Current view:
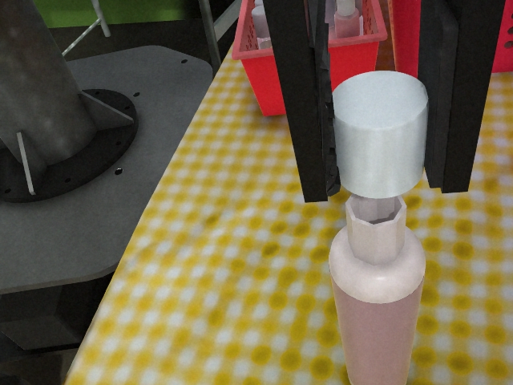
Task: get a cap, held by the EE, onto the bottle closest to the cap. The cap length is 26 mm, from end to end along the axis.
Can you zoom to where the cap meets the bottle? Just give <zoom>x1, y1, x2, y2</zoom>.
<zoom>253, 20, 513, 280</zoom>
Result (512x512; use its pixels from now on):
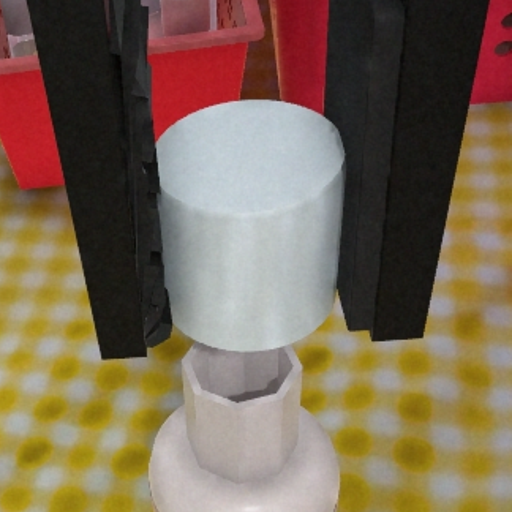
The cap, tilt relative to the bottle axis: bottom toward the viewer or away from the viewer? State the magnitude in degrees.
0 degrees
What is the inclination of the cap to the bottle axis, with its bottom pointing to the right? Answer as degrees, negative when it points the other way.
1
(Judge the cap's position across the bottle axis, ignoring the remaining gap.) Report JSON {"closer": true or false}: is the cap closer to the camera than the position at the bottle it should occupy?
{"closer": true}
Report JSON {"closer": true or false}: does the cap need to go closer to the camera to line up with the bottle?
{"closer": false}
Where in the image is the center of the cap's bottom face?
(246, 291)
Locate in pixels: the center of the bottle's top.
(240, 364)
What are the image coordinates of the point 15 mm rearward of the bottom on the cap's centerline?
(245, 214)
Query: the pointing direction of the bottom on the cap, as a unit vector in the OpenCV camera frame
[0.20, 0.68, 0.71]
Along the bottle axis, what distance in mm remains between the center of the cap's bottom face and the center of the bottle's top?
23.6 mm
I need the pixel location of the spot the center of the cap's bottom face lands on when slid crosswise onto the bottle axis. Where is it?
(240, 265)
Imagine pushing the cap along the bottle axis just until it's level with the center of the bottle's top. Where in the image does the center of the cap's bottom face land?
(246, 389)
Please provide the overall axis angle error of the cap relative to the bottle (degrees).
1 degree
